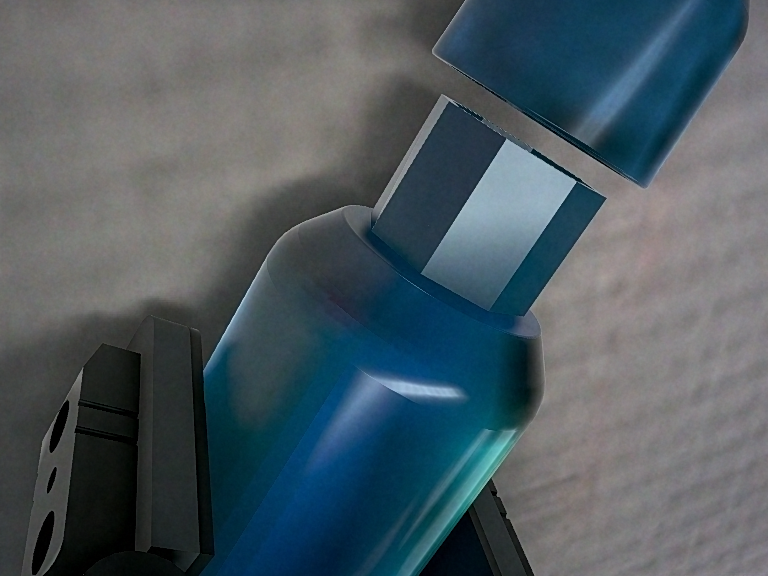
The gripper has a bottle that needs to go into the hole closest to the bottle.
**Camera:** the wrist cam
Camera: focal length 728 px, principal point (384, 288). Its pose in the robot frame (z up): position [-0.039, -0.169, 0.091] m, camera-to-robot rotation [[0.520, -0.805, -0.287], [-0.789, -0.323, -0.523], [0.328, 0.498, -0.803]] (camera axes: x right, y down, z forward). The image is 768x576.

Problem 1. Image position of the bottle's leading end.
(522, 144)

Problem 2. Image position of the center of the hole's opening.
(537, 121)

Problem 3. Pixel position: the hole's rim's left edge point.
(447, 62)

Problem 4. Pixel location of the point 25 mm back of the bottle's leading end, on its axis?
(414, 313)

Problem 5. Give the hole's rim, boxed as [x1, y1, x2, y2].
[446, 62, 629, 179]

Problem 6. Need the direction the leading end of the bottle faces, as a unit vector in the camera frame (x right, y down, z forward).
[0.50, -0.82, -0.28]

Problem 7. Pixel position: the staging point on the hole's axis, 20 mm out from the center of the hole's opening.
(443, 262)

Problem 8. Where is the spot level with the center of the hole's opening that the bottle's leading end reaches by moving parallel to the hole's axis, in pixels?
(537, 121)

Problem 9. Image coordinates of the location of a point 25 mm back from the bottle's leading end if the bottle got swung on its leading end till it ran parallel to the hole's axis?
(411, 311)

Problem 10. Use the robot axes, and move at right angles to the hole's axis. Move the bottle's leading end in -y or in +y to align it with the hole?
+y

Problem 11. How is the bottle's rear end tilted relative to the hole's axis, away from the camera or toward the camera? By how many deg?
0°

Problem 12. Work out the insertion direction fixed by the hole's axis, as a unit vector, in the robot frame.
[1.00, 0.00, 0.00]

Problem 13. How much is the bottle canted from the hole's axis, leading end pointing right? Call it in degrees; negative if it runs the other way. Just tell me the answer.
-1

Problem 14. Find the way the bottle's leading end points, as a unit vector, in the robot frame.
[1.00, 0.01, -0.01]
